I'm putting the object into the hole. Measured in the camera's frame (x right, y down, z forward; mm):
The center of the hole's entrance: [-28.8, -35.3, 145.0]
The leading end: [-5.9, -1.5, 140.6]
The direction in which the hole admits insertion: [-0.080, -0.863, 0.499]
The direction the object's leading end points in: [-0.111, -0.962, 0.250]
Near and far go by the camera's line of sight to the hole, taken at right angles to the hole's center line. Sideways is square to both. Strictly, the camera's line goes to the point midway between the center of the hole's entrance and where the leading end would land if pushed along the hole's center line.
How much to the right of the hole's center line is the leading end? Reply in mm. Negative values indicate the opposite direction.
21.4

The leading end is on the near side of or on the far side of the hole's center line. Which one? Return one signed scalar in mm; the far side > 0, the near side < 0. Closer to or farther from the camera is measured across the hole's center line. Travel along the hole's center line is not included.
11.2

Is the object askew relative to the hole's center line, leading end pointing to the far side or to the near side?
near side

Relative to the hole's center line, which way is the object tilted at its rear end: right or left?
right
